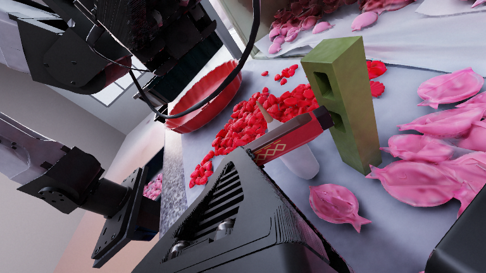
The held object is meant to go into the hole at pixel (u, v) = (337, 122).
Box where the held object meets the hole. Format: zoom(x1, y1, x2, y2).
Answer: zoom(230, 70, 390, 230)
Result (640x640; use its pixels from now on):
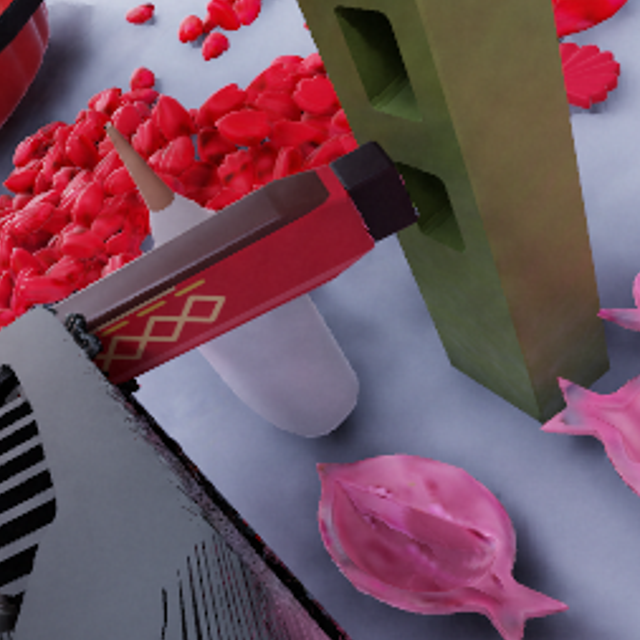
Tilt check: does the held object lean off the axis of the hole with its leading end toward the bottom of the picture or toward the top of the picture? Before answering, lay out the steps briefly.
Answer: Leading end at (398, 179)
50 mm back along its center line: (113, 331)
If it were straight, that would be at (143, 406)
The difference has a component of 83.2 px toward the top of the picture
At about 6.28 px/mm, that's 83.2 / 6.28 = 13.2 mm
Its back end leans asin(13.2 / 50) = 15° that way, so its leading end points toward the bottom of the picture
So: Down
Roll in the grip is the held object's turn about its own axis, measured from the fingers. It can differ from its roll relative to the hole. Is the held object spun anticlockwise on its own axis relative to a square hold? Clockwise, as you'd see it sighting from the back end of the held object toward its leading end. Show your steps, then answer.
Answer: Across its leading end, its midline runs from (387, 165) to (410, 193)
Square in the fingers, that would run from (388, 168) to (408, 191)
So it's rolled about 9° clockwise
So: No
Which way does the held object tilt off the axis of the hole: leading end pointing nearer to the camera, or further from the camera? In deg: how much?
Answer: 16 degrees nearer
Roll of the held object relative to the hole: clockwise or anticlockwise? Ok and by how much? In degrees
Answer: 2 degrees clockwise
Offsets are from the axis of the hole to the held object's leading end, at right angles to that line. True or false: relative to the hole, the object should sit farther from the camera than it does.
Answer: True
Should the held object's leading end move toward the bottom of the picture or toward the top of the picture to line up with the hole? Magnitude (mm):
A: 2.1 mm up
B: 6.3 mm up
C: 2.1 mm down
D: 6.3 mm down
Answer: D
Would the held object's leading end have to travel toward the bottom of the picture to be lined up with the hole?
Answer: Yes
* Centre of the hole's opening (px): (430, 208)
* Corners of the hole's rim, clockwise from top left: (391, 159), (442, 177), (468, 256), (420, 233)
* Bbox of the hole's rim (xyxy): [391, 159, 468, 256]
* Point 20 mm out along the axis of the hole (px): (336, 291)
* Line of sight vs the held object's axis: 83 degrees
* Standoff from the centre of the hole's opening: 4.9 mm
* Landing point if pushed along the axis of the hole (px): (424, 156)
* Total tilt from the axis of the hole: 22 degrees
